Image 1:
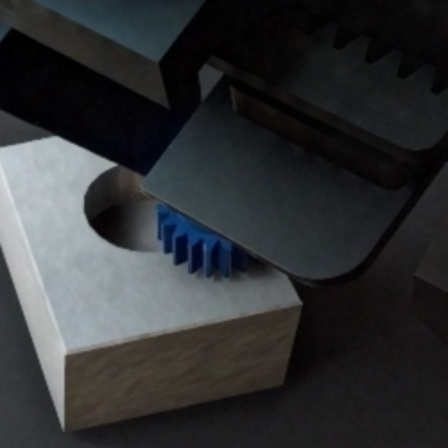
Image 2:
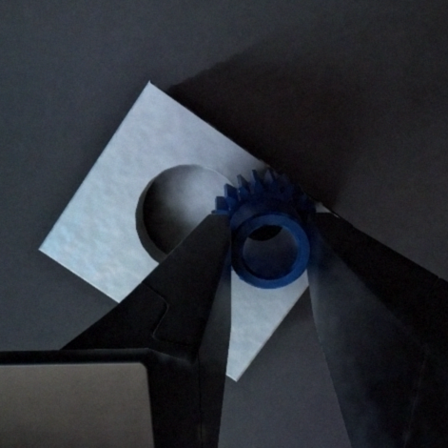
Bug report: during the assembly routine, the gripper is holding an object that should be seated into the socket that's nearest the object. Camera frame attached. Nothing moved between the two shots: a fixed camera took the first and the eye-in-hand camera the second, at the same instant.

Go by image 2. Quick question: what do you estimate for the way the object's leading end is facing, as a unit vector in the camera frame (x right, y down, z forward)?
[-0.01, -0.33, 0.94]
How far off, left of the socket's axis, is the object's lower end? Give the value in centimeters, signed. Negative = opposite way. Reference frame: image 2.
-1.59
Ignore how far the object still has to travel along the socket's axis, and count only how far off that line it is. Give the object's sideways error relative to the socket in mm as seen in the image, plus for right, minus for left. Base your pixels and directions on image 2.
+15.9 mm
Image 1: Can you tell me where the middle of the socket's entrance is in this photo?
(145, 205)
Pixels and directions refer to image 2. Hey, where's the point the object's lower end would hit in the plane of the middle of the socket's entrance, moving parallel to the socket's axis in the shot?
(260, 216)
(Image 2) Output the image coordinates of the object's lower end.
(261, 218)
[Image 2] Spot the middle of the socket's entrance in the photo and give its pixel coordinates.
(190, 219)
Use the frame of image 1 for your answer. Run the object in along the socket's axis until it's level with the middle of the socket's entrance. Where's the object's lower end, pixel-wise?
(214, 241)
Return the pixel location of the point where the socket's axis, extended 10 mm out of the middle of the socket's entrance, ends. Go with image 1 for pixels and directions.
(148, 171)
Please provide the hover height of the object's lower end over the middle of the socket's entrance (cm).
0.36
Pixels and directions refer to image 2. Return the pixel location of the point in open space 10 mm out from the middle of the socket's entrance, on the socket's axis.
(187, 226)
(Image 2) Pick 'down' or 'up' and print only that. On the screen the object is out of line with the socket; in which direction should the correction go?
down
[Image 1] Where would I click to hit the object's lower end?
(215, 229)
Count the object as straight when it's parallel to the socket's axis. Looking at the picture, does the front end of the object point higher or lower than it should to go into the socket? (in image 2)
higher
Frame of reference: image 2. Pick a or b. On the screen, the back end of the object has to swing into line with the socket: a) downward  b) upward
b
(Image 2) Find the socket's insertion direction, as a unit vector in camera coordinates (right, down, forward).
[0.00, -0.16, 0.99]
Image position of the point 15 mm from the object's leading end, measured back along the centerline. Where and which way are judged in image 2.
(267, 242)
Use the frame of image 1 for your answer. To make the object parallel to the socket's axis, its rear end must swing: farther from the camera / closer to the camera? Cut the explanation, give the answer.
Farther
